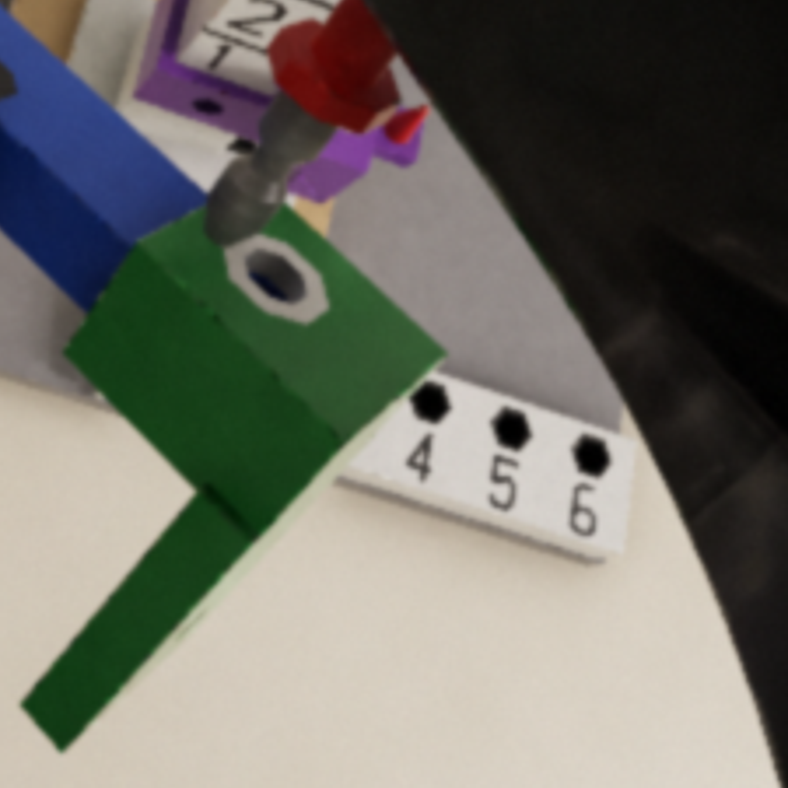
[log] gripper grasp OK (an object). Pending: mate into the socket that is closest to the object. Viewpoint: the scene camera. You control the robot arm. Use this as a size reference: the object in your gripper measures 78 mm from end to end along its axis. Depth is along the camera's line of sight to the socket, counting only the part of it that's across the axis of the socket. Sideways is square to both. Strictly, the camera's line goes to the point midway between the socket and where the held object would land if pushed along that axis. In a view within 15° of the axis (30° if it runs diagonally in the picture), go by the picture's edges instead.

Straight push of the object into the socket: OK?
No. Move the object 6.6 mm to the right and 4.9 mm further from the camera. Then slide it straight in.
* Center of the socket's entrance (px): (275,276)
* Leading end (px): (217,236)
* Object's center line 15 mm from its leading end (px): (302,118)
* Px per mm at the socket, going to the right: 10.6
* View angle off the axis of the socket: 57°
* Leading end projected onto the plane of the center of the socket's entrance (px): (201,258)
